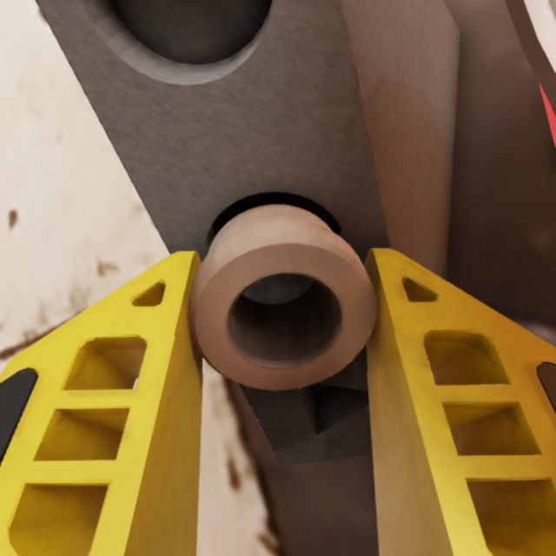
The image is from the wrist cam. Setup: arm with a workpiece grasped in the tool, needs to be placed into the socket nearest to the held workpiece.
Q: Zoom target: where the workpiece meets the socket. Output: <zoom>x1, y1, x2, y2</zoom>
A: <zoom>100, 100, 410, 410</zoom>
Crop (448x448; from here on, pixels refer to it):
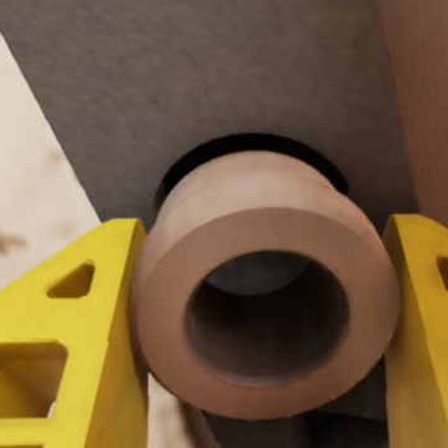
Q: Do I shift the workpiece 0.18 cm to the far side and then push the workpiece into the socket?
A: No. Swing the workpiece's tail end 6.2° left and 8.0° to the far side, pivoting on its leading end. Then make that move, and push it straight in.
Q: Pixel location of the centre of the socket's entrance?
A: (254, 223)
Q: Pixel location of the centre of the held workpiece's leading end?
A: (251, 238)
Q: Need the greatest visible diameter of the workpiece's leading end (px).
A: 195 px
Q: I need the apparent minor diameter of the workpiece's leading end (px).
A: 169 px
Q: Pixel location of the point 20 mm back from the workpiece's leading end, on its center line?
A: (265, 313)
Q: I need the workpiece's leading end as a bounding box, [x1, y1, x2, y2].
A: [153, 147, 346, 318]
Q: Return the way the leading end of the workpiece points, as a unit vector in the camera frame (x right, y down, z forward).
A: [-0.10, -0.50, 0.86]
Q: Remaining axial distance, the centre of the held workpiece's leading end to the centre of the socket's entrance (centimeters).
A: 0.65 cm
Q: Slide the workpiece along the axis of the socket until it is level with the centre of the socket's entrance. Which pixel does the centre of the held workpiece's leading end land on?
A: (252, 214)
